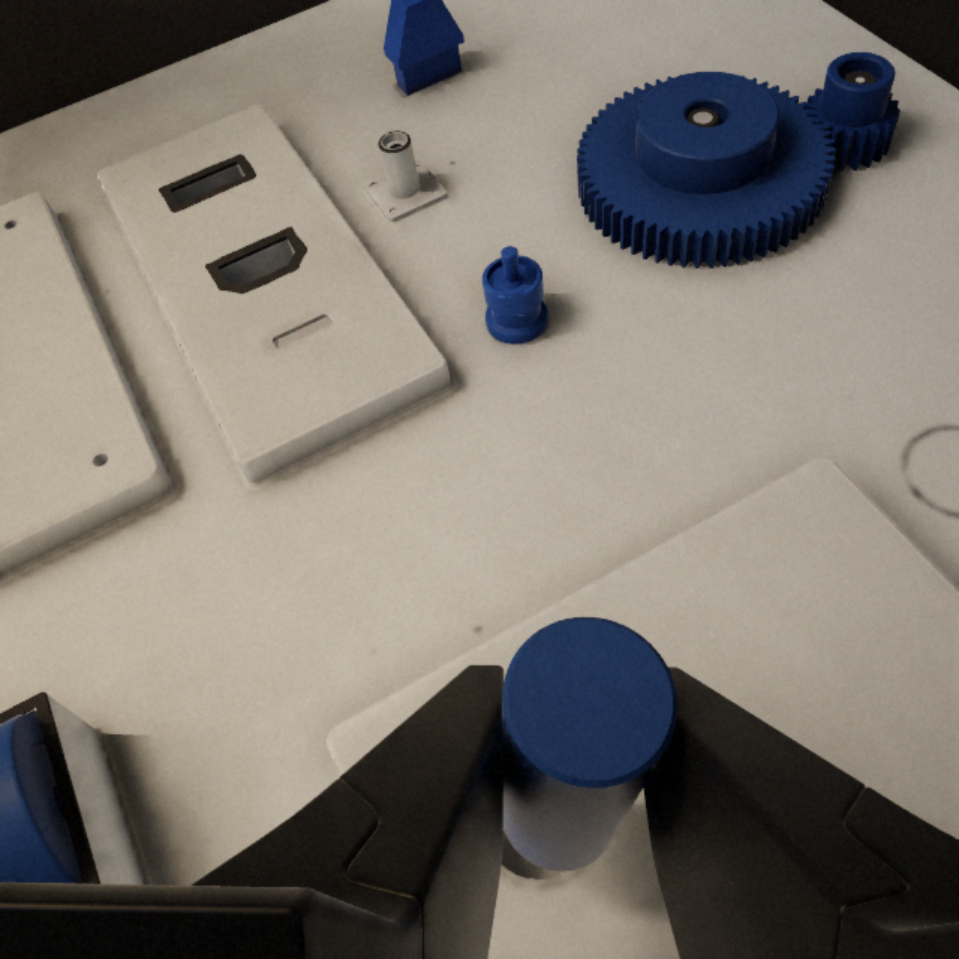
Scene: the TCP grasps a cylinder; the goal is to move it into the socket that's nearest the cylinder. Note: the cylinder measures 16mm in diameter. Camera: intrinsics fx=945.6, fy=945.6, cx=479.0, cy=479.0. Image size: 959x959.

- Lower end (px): [558, 808]
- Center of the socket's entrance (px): [538, 821]
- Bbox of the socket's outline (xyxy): [484, 767, 591, 878]
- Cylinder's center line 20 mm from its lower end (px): [568, 773]
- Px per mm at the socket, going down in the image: 6.6
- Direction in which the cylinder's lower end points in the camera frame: [0.01, 0.51, 0.86]
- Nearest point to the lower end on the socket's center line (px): [529, 785]
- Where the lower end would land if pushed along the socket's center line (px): [564, 842]

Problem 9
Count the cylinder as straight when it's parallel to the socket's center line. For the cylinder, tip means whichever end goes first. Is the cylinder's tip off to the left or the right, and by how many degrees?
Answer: The left, 6°

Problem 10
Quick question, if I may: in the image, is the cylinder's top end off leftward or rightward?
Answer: It is off 6° rightward.

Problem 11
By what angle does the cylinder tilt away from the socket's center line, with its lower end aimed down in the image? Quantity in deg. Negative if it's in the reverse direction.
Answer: -3

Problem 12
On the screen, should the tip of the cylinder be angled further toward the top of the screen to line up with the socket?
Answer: No

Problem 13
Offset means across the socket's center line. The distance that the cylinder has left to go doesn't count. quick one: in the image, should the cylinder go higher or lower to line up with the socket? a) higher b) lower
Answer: a

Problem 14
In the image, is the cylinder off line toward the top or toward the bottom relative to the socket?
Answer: Toward the bottom
